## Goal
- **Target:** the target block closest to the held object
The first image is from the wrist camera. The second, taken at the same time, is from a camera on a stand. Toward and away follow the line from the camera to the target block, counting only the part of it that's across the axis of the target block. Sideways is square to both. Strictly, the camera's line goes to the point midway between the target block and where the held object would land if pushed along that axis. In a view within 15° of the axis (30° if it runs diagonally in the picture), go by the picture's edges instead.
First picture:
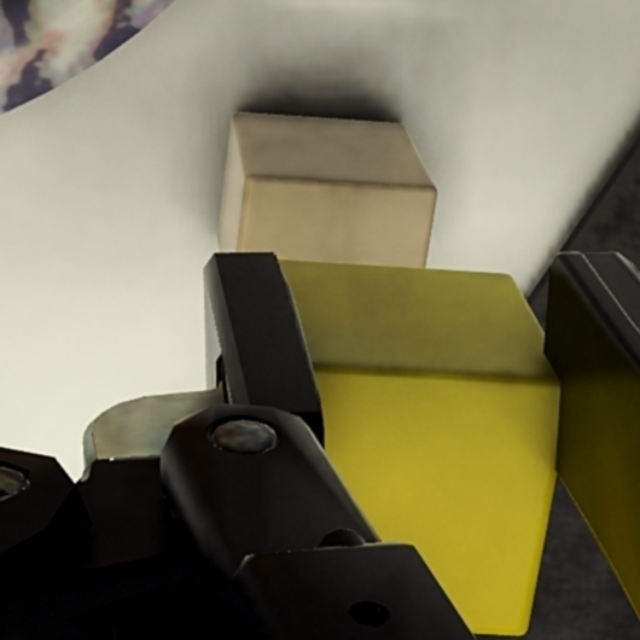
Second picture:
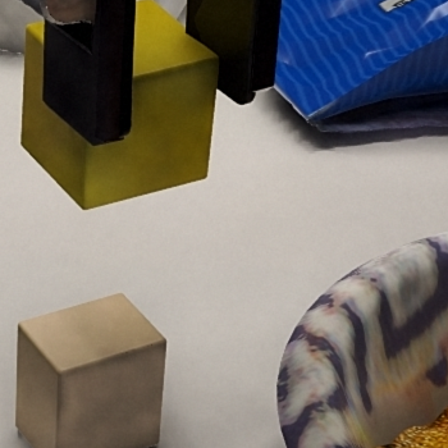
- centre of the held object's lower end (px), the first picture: (366, 380)
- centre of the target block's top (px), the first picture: (332, 255)
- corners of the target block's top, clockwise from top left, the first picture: (244, 175), (440, 188), (417, 333), (227, 321)
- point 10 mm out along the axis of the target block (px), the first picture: (344, 284)
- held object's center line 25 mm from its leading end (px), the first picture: (408, 488)
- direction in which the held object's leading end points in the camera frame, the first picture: [-0.02, -0.31, 0.95]
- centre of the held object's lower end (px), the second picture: (113, 162)
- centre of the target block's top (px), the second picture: (91, 329)
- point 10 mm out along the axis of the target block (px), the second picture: (92, 292)
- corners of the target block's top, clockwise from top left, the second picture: (14, 320), (122, 289), (169, 339), (60, 372)
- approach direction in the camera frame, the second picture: [-0.01, 0.81, 0.59]
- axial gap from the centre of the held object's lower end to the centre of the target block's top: 42.8 mm
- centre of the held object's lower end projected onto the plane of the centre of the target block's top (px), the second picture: (109, 331)
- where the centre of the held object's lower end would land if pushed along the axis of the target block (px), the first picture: (311, 239)

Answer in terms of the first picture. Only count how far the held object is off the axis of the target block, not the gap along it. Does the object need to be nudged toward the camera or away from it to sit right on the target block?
Away from it

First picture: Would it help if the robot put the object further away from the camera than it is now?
Yes

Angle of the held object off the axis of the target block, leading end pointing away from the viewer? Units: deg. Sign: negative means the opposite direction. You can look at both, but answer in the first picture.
1

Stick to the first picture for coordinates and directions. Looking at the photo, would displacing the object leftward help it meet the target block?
No

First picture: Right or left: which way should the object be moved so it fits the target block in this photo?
right

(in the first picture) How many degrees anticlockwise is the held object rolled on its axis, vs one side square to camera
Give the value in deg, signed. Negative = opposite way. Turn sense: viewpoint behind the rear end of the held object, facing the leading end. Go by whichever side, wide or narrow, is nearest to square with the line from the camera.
-27

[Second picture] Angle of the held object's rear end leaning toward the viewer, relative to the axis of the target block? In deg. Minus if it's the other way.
1
